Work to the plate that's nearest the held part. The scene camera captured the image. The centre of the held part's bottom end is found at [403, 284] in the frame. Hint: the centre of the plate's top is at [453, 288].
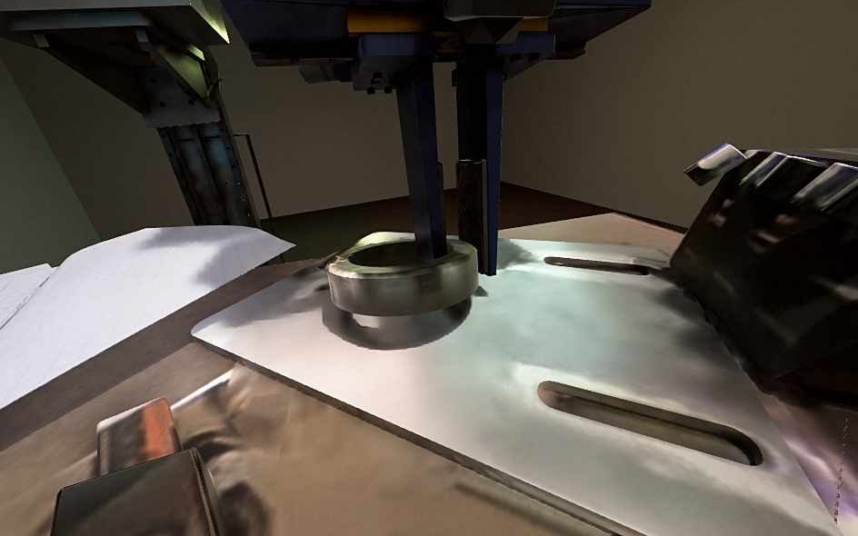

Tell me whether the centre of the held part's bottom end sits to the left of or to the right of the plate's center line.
left
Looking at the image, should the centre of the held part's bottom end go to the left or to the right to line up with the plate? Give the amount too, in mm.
right, 24 mm
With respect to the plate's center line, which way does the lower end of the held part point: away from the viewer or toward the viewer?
toward
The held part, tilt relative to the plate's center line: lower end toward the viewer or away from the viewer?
toward
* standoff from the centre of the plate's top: 9 mm
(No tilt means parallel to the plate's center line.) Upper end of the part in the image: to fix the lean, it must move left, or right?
right
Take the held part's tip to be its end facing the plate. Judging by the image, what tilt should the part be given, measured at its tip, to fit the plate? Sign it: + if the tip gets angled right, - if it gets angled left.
-2°
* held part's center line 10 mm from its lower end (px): [401, 263]
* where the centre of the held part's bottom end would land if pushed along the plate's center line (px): [405, 299]
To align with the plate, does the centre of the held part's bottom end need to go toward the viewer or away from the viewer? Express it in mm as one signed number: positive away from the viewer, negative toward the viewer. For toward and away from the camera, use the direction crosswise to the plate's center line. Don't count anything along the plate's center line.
9
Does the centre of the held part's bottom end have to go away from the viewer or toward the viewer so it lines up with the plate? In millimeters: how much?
away, 9 mm
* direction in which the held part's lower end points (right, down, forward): [0.11, 0.98, 0.19]
